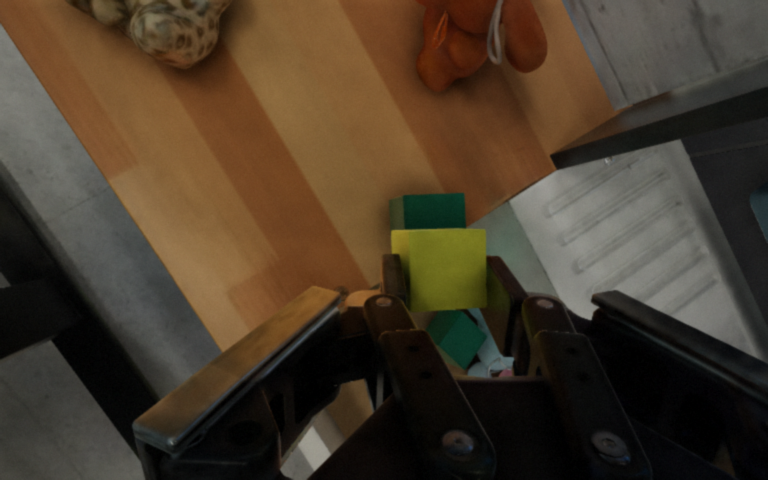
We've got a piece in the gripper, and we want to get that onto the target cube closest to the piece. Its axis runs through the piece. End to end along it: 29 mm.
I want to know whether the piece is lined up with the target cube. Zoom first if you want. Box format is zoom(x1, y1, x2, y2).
zoom(290, 150, 510, 370)
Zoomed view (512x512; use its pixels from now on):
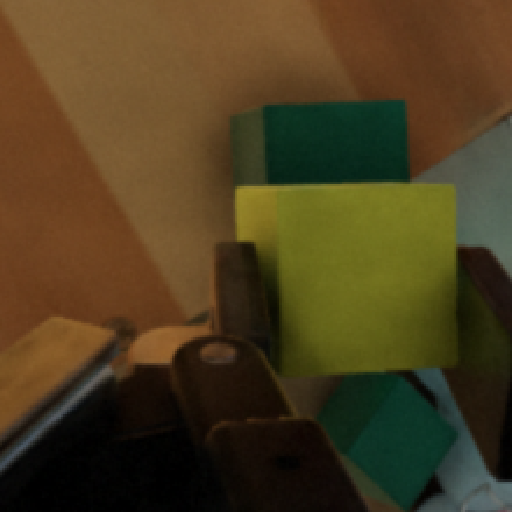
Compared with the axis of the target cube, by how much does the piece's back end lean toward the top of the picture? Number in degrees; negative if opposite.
-1
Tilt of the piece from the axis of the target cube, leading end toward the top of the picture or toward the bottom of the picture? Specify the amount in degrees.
1° up
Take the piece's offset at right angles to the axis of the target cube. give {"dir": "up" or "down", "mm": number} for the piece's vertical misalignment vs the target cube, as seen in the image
{"dir": "down", "mm": 16}
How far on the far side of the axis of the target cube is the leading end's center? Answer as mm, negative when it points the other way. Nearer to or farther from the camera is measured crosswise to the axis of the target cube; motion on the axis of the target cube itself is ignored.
-6
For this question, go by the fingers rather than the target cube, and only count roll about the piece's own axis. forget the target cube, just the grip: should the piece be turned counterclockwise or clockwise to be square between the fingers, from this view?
clockwise
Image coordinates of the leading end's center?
(314, 263)
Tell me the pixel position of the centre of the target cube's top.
(340, 177)
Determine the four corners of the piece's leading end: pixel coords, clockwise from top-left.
(234, 186), (388, 182), (391, 336), (238, 346)
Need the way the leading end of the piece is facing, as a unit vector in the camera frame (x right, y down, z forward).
[-0.20, -0.04, 0.98]
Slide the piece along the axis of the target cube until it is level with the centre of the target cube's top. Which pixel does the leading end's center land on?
(301, 260)
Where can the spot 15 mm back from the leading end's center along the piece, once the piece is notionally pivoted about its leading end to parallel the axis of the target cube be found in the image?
(341, 269)
